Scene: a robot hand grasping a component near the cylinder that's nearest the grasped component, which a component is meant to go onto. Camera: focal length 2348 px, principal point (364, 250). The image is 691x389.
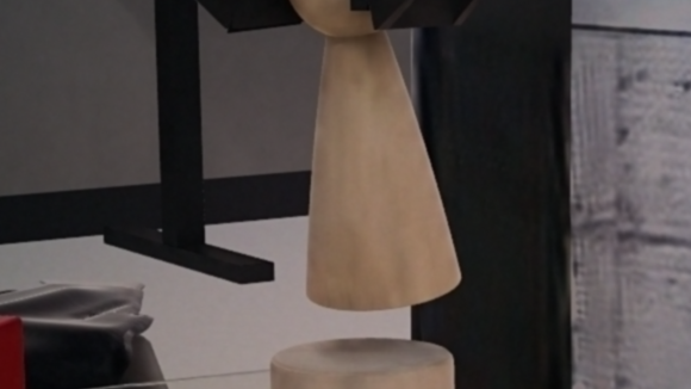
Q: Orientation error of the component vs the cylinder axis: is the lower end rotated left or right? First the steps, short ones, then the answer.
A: Lower end at (383, 285)
30 mm back along its center line: (363, 102)
If it were straight, that would be at (379, 97)
The difference has a component of 16.7 px left
At about 6.39 px/mm, that's 16.7 / 6.39 = 2.6 mm
Its top leans asin(2.6 / 30) = 5° that way, so its lower end points right
So: Right

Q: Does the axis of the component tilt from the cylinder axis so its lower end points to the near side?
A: No

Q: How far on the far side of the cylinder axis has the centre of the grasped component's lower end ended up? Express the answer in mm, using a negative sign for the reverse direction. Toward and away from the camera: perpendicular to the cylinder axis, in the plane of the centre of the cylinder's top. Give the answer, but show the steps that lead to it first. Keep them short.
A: Lower end at (383, 285), cylinder at (361, 353)
Gap along the axis ≈ 9.5 mm
Pushed straight on, it lands at (384, 344)
Its miss has a component of 8.2 px to the far side
Scale that way ≈ 1.2 px/mm
Offset = 8.2 / 1.2 = 6.8 mm
So: 6.8
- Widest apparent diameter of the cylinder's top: 182 px
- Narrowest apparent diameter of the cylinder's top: 35 px
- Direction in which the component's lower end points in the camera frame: [0.11, 0.95, 0.29]
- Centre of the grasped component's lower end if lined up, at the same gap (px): (360, 293)
